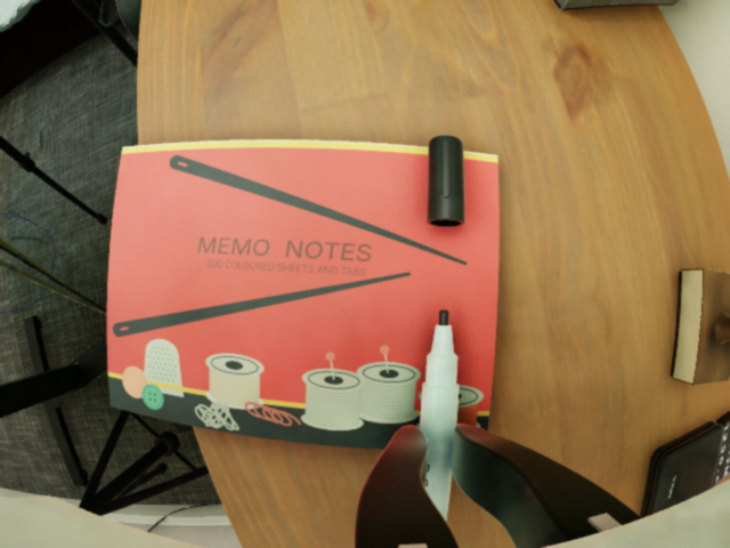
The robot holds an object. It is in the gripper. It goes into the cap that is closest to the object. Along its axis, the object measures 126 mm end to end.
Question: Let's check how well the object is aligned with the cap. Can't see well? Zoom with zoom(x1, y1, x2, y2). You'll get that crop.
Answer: zoom(320, 140, 540, 360)
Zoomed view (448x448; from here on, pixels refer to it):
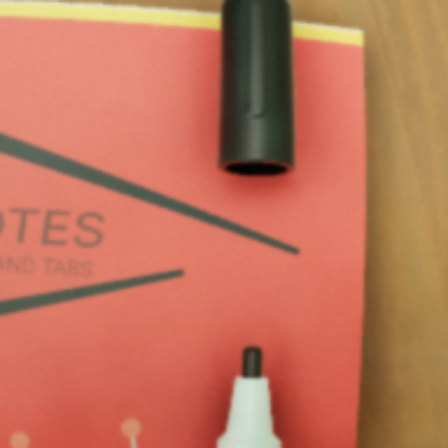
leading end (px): (252, 346)
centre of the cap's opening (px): (256, 168)
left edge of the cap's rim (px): (224, 168)
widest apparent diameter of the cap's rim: 64 px
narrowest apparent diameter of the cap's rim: 14 px
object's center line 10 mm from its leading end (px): (250, 399)
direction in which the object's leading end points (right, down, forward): [0.04, -1.00, 0.08]
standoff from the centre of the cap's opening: 33.4 mm
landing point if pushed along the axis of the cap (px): (258, 171)
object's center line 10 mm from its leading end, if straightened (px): (249, 399)
